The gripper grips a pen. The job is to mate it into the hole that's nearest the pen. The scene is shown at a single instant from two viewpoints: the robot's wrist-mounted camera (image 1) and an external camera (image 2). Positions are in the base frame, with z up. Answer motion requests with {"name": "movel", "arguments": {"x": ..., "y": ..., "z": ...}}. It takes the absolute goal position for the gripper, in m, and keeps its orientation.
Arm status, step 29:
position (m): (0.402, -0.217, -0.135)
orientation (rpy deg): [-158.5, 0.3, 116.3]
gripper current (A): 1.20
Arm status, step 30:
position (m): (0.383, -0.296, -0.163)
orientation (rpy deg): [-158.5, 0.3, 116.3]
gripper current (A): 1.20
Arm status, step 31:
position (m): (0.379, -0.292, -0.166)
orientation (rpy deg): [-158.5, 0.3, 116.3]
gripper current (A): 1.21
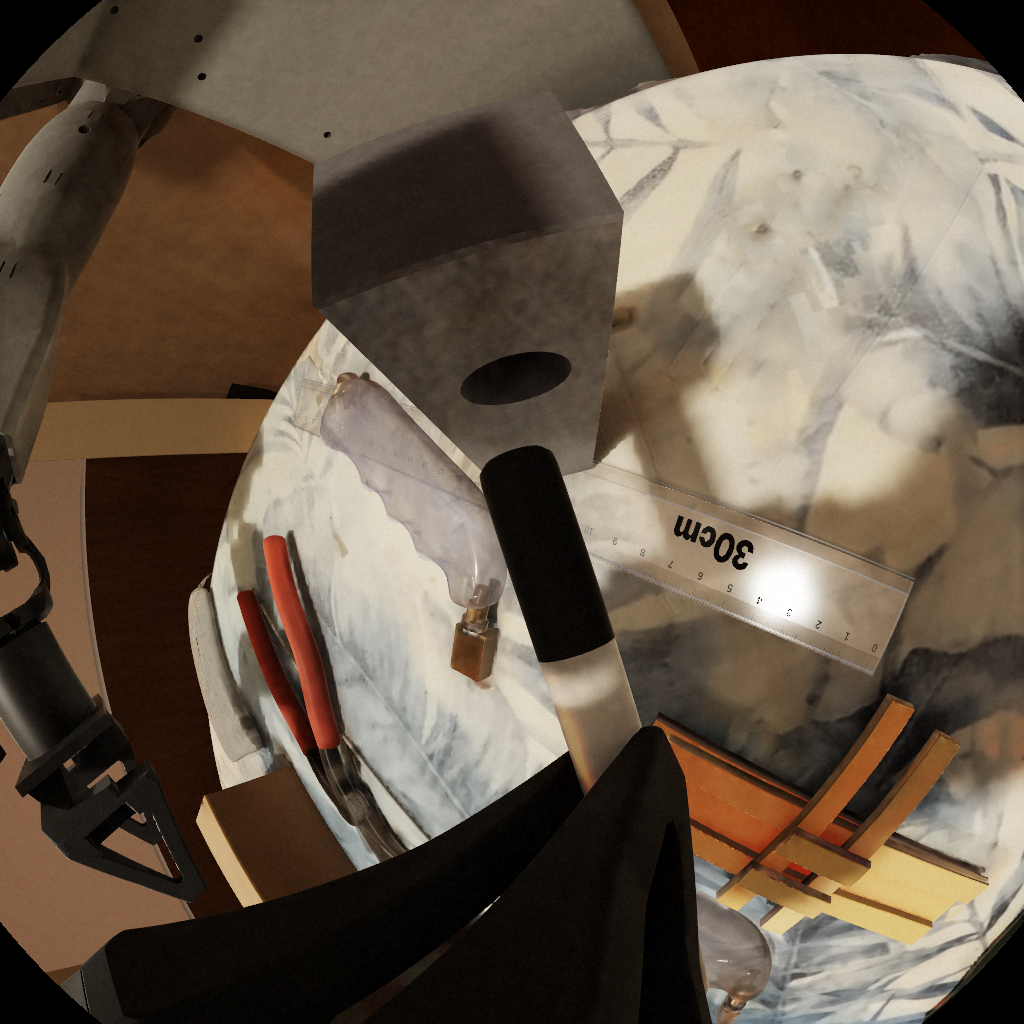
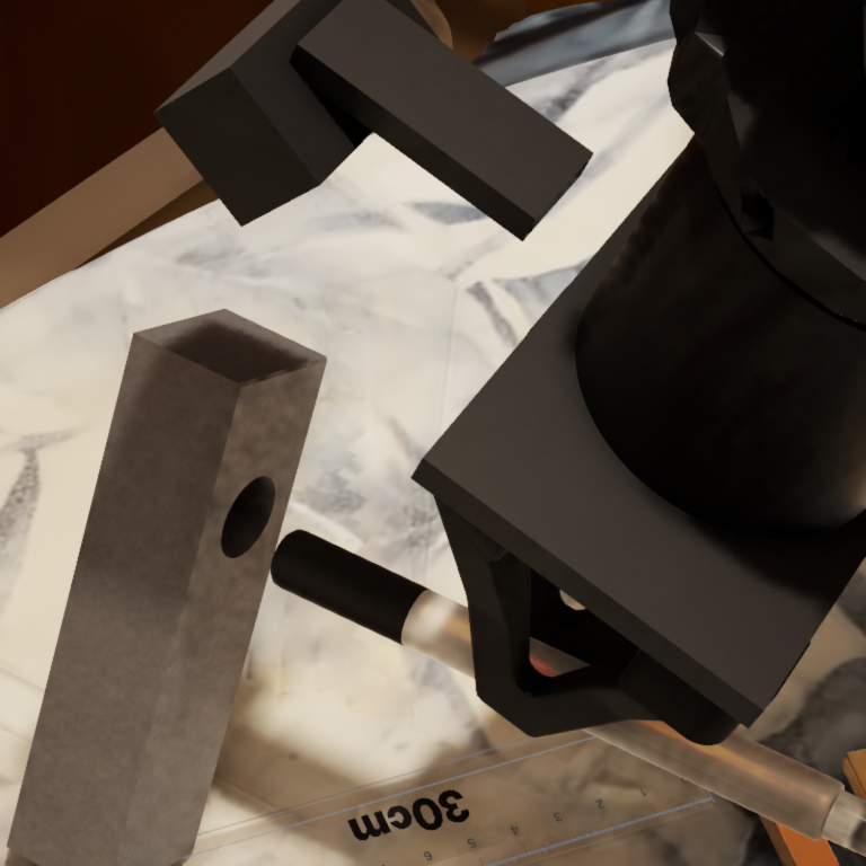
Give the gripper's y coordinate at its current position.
-0.292
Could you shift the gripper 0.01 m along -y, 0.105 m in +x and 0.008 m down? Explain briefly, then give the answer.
Now at (0.379, -0.292, -0.166)
Move by (0.105, -0.010, -0.008)
x: 0.379 + 0.105 = 0.484
y: -0.292 - 0.010 = -0.302
z: -0.166 - 0.008 = -0.174
Final answer: {"name": "movel", "arguments": {"x": 0.484, "y": -0.302, "z": -0.174}}
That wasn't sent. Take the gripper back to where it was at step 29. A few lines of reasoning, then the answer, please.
Now at (0.379, -0.292, -0.166)
Move by (0.023, 0.075, 0.031)
x: 0.379 + 0.023 = 0.402
y: -0.292 + 0.075 = -0.217
z: -0.166 + 0.031 = -0.135
Final answer: {"name": "movel", "arguments": {"x": 0.402, "y": -0.217, "z": -0.135}}
